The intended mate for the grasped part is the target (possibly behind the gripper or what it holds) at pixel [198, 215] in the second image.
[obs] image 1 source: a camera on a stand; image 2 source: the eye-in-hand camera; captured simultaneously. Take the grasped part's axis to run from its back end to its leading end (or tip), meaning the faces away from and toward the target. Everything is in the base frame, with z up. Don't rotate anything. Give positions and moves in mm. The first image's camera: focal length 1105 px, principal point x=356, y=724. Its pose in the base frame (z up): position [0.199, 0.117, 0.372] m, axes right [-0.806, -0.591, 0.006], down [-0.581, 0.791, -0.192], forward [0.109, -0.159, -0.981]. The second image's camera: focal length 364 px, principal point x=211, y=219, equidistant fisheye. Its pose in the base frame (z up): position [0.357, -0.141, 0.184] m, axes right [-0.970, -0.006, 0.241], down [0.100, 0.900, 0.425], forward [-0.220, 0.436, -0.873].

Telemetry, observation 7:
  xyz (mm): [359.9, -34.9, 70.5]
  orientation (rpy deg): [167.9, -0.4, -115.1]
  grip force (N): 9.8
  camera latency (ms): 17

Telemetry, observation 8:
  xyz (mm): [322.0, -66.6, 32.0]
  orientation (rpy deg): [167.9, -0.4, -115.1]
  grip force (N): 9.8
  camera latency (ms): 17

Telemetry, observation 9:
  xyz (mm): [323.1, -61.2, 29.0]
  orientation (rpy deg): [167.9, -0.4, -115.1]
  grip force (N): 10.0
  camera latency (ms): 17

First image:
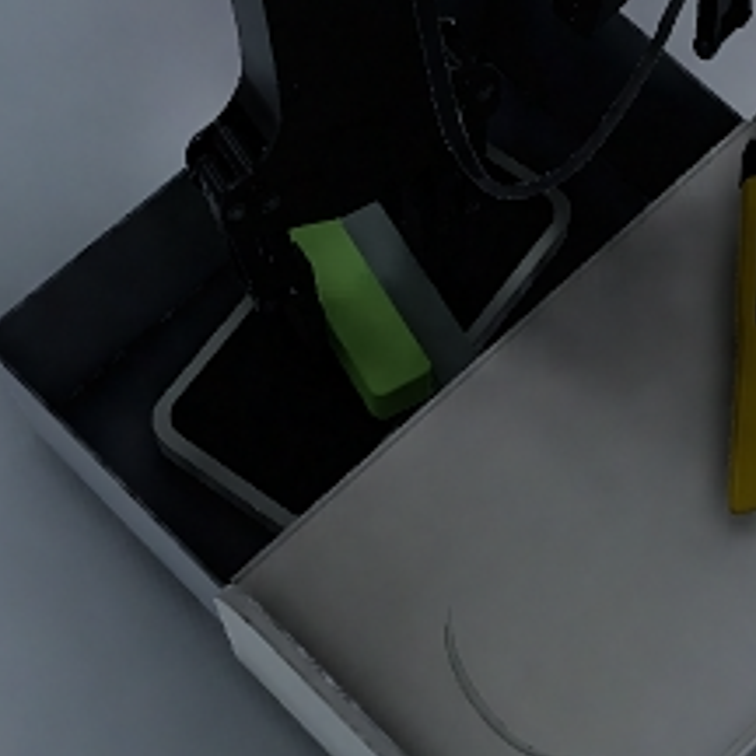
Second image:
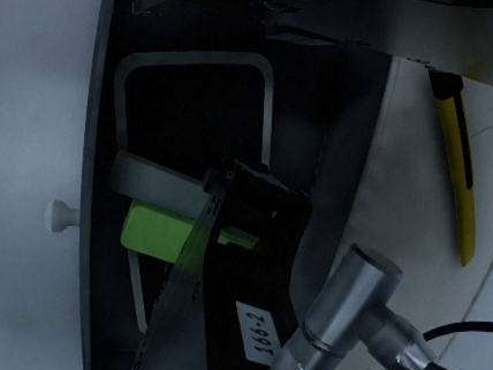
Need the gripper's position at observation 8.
[322.0, -66.6, 32.0]

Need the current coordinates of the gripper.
[323.1, -61.2, 29.0]

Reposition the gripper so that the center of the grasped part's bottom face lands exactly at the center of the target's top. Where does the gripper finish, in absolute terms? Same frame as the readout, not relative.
[323.8, -61.8, 21.6]
